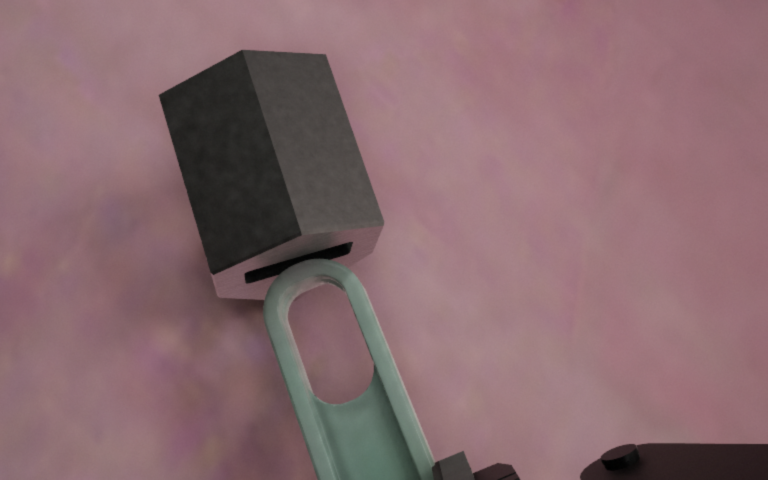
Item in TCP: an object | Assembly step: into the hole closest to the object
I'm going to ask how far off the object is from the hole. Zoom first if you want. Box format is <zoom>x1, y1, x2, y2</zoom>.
<zoom>160, 130, 510, 480</zoom>
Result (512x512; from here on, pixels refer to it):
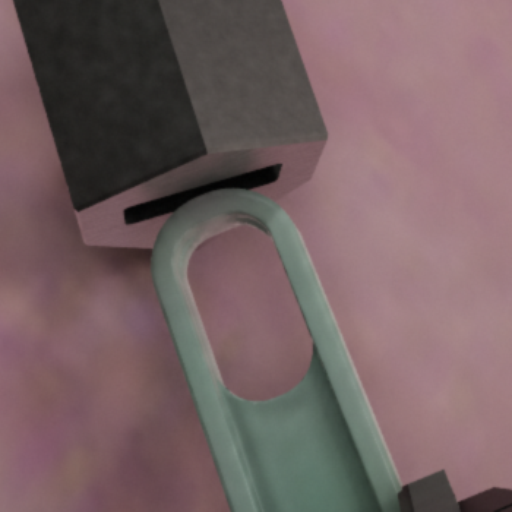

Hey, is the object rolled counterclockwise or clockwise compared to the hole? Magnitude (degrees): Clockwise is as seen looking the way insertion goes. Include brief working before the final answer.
Across its leading end, its midline runs from (168,216) to (244,184)
Matched to the hole, that would run from (167,213) to (245,187)
So it's rolled about 13° counterclockwise
So: 13° counterclockwise

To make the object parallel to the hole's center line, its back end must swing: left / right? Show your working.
Leading end at (206,200)
30 mm back along its center line: (282,402)
If it were straight, that would be at (272,407)
The difference has a component of 10.5 px right
At about 7.53 px/mm, that's 10.5 / 7.53 = 1.4 mm
Its back end leans asin(1.4 / 30) = 3° that way, so its leading end points left
So: Left

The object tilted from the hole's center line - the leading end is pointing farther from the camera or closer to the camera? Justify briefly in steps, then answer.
If it were straight, the object would be seen about 77° from end-on
It's seen about 73° from end-on
Its back end leans 77 - 73 = 4° closer to the camera, so its leading end points farther from the camera
So: Farther

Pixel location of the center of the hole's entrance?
(203,194)

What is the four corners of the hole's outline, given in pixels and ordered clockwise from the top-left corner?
(123,208), (283,162), (277,181), (125,226)

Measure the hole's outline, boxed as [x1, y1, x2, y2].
[123, 162, 283, 226]

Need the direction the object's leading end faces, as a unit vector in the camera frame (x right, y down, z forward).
[-0.36, -0.89, 0.28]

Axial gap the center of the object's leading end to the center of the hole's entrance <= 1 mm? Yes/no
Yes

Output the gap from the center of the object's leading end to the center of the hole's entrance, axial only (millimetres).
0.8

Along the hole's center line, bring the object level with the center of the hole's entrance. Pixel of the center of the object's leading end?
(204,195)

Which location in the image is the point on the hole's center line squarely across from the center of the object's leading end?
(204,199)
